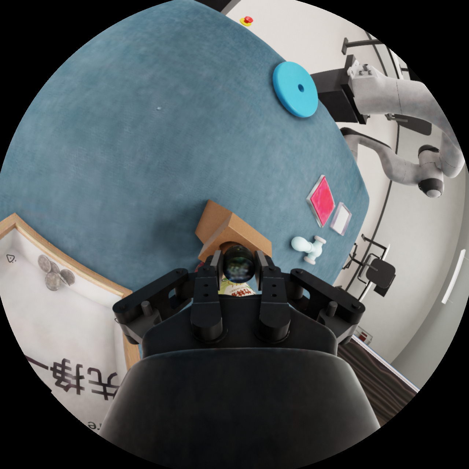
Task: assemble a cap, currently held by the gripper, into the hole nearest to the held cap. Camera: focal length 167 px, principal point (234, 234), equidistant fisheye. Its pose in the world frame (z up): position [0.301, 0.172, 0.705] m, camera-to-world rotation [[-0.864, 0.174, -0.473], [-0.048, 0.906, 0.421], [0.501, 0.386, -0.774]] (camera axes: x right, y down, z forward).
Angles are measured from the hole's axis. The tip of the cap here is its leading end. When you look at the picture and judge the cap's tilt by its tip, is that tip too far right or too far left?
The tip is too far left.
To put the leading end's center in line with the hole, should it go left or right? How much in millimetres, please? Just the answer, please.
6.4 mm left
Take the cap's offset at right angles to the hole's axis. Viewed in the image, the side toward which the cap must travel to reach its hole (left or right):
Left
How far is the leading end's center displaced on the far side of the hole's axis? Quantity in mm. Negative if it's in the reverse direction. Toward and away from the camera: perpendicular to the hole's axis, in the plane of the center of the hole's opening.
-3.1
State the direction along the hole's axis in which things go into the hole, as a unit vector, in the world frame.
[-0.61, -0.18, -0.77]
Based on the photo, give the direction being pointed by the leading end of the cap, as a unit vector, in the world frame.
[-0.49, 0.00, -0.87]
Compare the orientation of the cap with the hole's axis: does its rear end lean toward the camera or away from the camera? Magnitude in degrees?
11.7 degrees toward
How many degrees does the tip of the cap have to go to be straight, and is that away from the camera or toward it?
11.7°, toward the camera
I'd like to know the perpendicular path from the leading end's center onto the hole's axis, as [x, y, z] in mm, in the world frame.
[5.1, 2.2, -4.5]
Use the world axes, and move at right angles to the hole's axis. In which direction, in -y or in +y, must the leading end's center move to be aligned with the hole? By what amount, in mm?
2.2 mm +y
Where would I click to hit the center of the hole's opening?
(232, 254)
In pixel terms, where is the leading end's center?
(238, 258)
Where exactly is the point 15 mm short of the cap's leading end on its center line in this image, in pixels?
(239, 267)
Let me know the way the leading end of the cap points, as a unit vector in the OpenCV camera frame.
[-0.01, -0.42, 0.91]
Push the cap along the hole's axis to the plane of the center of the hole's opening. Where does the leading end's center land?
(239, 253)
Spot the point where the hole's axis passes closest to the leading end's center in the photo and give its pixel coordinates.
(231, 259)
